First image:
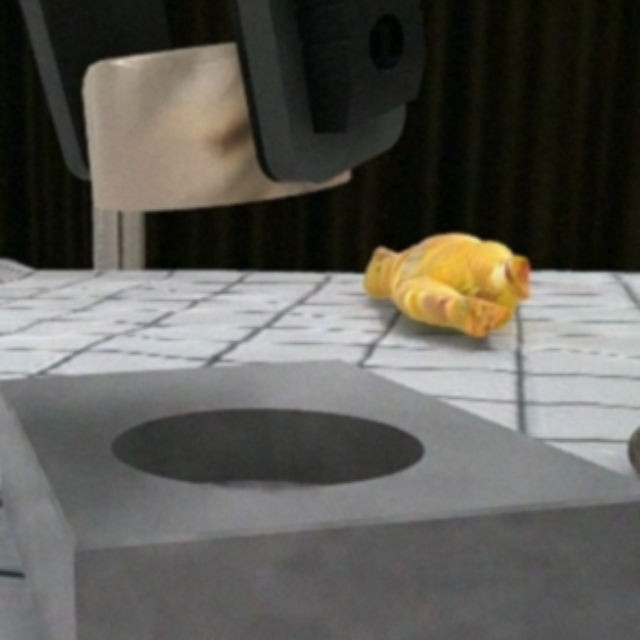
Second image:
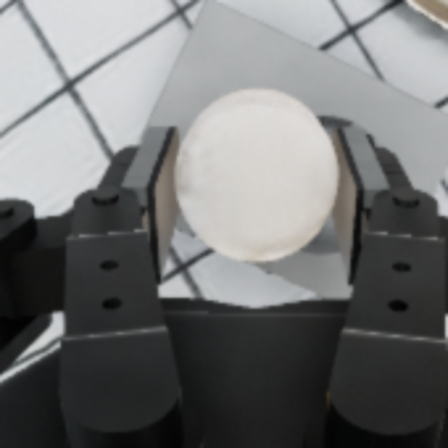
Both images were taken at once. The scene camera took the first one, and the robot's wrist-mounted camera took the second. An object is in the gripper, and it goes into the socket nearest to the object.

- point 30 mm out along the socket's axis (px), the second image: [333, 201]
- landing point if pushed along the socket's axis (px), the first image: [217, 407]
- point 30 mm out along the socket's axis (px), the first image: [268, 223]
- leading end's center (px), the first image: [219, 189]
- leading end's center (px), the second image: [256, 165]
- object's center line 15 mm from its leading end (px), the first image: [213, 85]

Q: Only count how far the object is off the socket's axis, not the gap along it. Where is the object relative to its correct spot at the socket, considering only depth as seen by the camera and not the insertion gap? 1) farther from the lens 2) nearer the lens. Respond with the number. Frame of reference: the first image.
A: 1

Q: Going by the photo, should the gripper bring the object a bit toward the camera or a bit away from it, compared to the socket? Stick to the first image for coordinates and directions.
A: A bit toward the camera, 21.4 mm.

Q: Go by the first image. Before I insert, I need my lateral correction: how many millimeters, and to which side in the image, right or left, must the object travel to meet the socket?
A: 6.9 mm, right
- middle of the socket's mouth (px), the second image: [324, 186]
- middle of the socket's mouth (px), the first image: [263, 443]
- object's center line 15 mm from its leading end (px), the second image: [256, 179]

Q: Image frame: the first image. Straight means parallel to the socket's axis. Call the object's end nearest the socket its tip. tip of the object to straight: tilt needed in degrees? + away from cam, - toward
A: -6°

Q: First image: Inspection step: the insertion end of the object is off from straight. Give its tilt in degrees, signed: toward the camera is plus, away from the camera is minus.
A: -6°
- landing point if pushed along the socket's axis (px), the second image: [259, 153]

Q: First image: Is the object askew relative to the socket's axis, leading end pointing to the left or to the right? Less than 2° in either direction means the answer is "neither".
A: right

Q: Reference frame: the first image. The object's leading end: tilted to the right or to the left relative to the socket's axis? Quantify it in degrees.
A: right, 4°

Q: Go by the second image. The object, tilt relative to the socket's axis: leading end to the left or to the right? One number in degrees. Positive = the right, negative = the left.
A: -1
